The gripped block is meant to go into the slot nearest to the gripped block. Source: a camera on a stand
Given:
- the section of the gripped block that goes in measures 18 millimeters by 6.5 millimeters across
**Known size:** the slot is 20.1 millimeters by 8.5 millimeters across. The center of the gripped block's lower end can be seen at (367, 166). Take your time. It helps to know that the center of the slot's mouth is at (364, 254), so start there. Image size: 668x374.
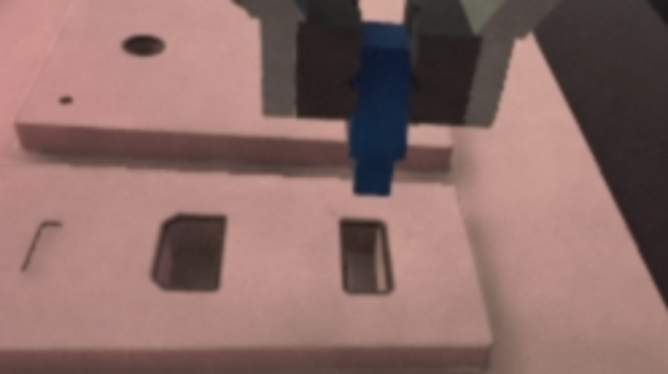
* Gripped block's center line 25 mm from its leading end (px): (380, 38)
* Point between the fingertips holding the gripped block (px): (375, 111)
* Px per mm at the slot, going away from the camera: 3.3
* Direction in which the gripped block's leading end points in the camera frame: [-0.13, 0.77, 0.63]
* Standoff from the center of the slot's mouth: 30.2 mm
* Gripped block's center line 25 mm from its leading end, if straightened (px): (386, 44)
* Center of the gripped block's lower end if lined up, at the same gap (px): (382, 147)
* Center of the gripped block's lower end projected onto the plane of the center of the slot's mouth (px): (351, 273)
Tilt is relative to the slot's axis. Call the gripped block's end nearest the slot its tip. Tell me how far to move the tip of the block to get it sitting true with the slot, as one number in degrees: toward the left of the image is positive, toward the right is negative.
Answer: 2°
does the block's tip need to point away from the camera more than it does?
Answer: yes
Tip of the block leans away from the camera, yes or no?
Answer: No
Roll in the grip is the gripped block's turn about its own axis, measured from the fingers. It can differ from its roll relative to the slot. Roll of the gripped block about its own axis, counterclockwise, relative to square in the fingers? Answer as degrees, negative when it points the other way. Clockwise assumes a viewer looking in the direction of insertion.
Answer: 1
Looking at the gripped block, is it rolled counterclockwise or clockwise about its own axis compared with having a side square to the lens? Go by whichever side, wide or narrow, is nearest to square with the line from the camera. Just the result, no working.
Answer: Counterclockwise
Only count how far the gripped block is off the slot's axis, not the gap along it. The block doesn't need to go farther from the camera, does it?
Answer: Yes, it does.
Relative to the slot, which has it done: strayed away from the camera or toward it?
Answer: toward
